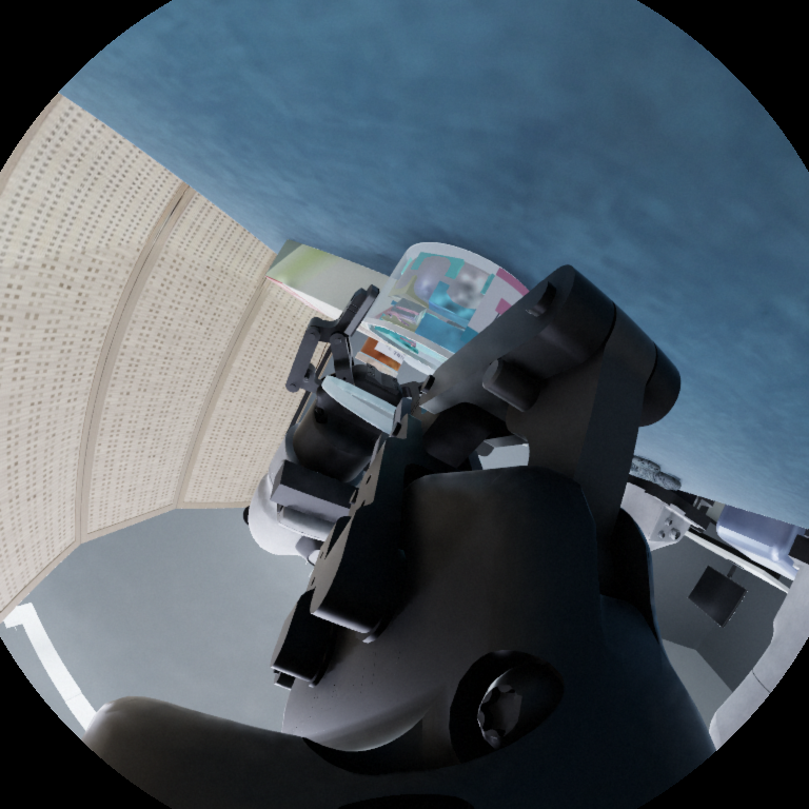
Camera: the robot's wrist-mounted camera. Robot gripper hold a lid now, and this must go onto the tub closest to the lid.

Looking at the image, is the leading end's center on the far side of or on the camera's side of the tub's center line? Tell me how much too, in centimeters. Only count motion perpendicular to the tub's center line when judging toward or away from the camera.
Hard to tell from this view: somewhere between 2.3 cm to the camera's side and 0.2 cm to the far side. A closer look or another angle would help.

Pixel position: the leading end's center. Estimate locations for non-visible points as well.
(405, 417)

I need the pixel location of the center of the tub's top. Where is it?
(432, 361)

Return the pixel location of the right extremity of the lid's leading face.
(480, 459)

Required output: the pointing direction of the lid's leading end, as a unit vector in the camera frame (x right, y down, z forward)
[0.48, -0.87, -0.04]

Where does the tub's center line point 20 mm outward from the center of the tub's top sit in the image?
(416, 390)

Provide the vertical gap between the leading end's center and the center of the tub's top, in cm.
3.7

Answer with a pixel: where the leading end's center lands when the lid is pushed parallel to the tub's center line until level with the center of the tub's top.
(435, 361)
